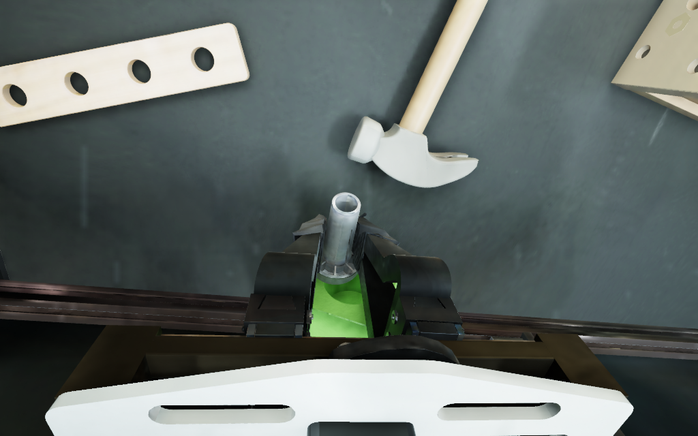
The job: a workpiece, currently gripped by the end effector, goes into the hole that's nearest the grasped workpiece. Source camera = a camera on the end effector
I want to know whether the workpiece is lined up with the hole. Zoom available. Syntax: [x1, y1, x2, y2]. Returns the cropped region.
[200, 110, 430, 340]
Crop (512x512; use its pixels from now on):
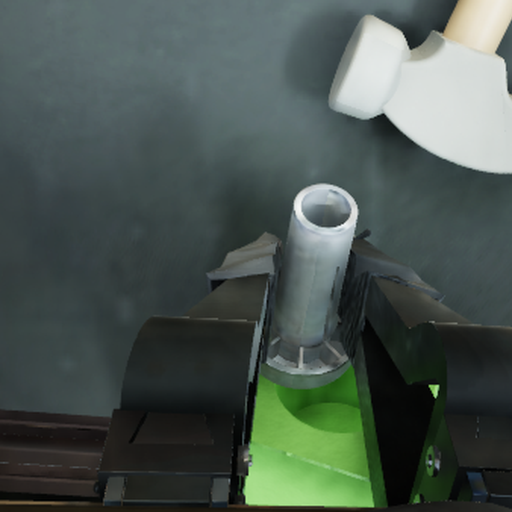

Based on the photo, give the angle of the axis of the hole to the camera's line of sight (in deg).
39.3

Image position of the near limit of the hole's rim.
[337, 432]

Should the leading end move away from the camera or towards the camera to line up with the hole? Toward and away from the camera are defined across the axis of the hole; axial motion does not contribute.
towards

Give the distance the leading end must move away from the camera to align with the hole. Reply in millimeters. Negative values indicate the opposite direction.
-10

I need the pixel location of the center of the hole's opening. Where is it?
[339, 377]

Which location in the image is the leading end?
[299, 337]

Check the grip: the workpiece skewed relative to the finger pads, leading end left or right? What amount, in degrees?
0.6° right

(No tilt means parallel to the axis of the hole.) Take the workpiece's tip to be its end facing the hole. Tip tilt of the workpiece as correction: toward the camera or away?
As correction, the tip should be tilted 12.1° toward the camera.

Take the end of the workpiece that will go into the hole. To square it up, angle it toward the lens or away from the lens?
Toward the lens

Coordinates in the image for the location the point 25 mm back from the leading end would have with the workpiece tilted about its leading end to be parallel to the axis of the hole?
[301, 270]

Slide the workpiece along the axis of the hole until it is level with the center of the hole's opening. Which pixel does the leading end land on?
[299, 346]

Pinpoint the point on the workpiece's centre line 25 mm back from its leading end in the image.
[309, 287]

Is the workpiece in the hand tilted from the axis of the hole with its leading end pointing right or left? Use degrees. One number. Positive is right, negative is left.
-5.2

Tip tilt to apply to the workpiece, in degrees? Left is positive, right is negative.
-5.2°

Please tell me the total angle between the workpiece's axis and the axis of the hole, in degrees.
13.2
